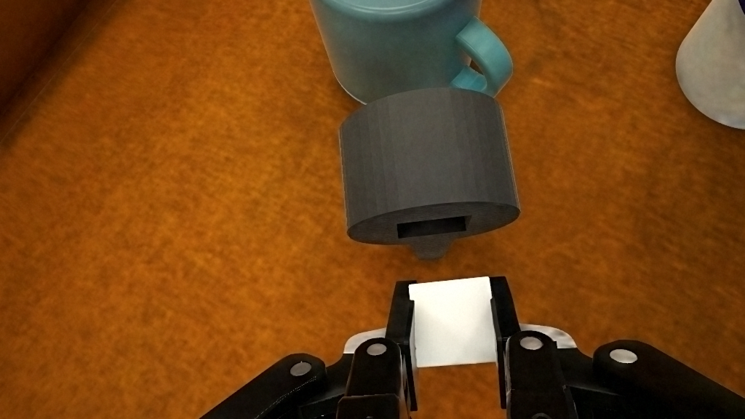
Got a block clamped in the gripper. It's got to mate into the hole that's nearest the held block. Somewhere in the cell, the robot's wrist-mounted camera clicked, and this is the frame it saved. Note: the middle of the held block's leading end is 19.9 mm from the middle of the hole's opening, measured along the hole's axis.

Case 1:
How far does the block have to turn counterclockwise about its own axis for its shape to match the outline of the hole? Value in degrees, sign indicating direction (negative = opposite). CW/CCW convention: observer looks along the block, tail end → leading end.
-5

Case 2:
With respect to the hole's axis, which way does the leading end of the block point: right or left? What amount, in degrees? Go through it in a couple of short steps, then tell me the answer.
Leading end at [450, 284]
20 mm back along its center line: [457, 347]
If it were straight, that would be at [458, 347]
The difference has a component of 0.8 px left
At about 3.21 px/mm, that's 0.8 / 3.21 = 0.2 mm
Its tail end leans asin(0.2 / 20) = 1° that way, so its leading end points right
So: Right, 1°
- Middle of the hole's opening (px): [432, 227]
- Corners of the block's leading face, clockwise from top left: [408, 284], [489, 276], [487, 283], [417, 290]
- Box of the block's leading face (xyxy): [408, 276, 489, 290]
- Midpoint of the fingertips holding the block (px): [453, 304]
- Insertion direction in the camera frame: [-0.09, -0.96, 0.25]
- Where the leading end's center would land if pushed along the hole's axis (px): [442, 224]
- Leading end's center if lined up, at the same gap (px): [439, 285]
